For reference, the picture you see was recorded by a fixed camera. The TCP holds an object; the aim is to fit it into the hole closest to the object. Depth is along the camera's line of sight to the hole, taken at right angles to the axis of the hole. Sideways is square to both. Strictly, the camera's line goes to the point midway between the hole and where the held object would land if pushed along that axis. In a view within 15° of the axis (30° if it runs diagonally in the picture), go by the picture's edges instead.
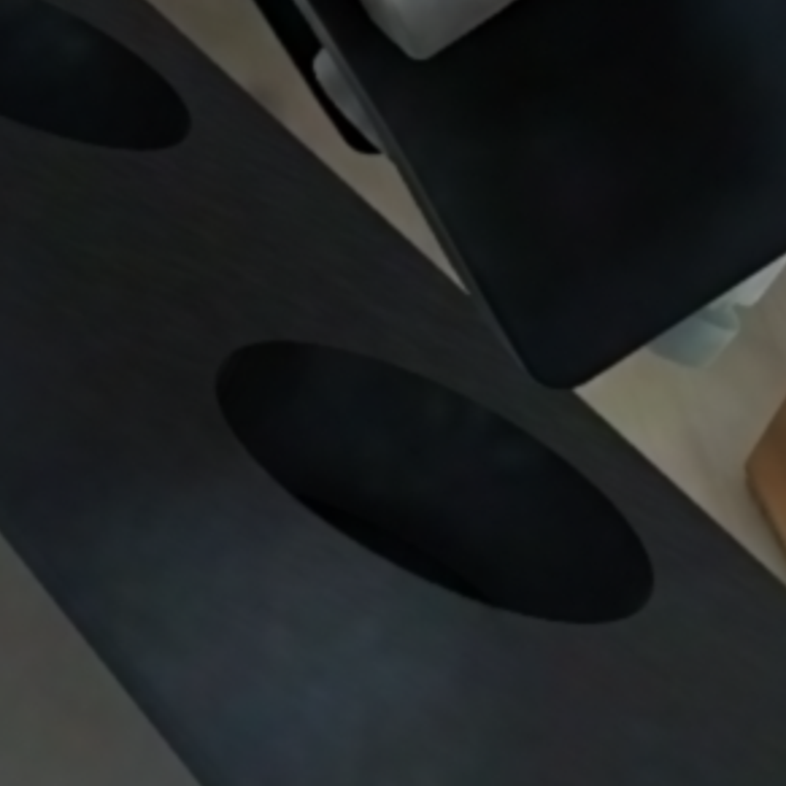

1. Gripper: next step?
Swing the object's top 10° to the left and 9° toward the viewer, pivoting on its leading end. Shift the object 0.39 cm to the right and 0.31 cm away from the viewer. Then guide it straight in.
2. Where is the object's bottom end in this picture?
(508, 212)
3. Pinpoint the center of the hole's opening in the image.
(434, 474)
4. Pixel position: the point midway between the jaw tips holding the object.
(585, 162)
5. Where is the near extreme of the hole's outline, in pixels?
(389, 562)
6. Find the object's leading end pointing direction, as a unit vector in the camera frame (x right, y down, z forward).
[-0.57, 0.75, 0.33]
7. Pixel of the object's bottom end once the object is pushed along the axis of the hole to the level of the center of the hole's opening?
(372, 461)
